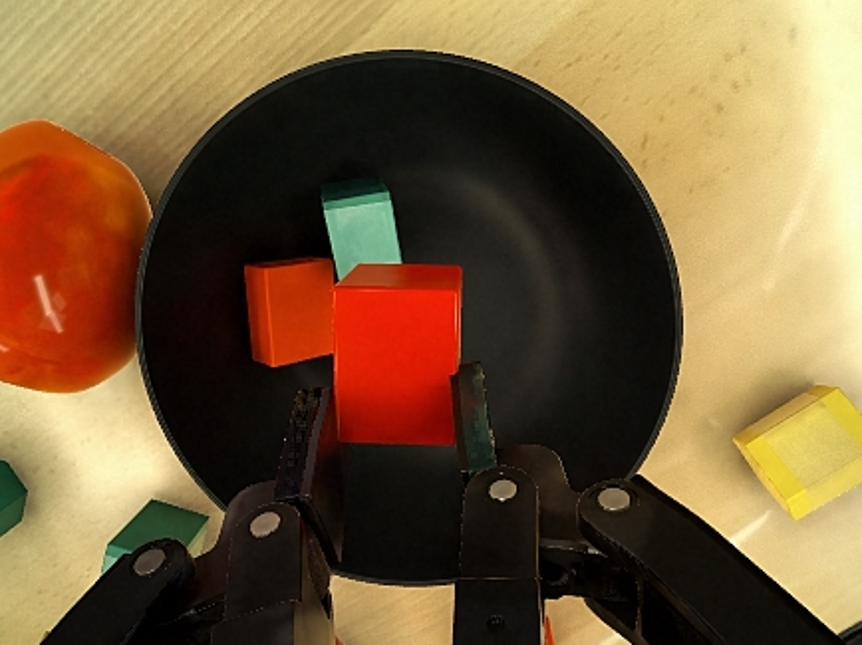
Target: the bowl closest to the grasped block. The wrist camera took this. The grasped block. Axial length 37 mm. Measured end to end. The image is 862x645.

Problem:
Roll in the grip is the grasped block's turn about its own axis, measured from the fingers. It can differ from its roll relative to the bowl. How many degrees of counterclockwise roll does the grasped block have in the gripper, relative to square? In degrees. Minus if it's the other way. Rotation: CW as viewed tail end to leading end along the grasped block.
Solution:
-10
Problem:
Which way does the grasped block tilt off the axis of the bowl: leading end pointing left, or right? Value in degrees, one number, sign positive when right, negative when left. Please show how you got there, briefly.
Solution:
Leading end at [409, 330]
30 mm back along its center line: [399, 361]
If it were straight, that would be at [397, 359]
The difference has a component of 1.1 px right
At about 4.37 px/mm, that's 1.1 / 4.37 = 0.3 mm
Its tail end leans asin(0.3 / 30) = 1° that way, so its leading end points left
So: -1
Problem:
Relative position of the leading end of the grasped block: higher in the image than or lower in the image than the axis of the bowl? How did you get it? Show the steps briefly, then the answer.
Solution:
Leading end at [409, 330], bowl at [407, 348]
Gap along the axis ≈ 26.8 mm
Pushed straight in, it lands at [417, 311]
Its miss has a component of 37.4 px up in the image
Scale that way ≈ 3.16 px/mm
Offset = 37.4 / 3.16 = 11.8 mm
So: Higher
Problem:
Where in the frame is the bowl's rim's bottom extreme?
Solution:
[412, 581]
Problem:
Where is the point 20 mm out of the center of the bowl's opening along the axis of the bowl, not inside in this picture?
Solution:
[401, 366]
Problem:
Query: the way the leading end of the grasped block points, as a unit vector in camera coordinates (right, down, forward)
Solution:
[0.01, -0.30, 0.95]
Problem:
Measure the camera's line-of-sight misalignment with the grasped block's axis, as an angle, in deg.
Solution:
14°
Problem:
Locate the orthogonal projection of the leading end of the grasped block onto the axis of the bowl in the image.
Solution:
[398, 372]
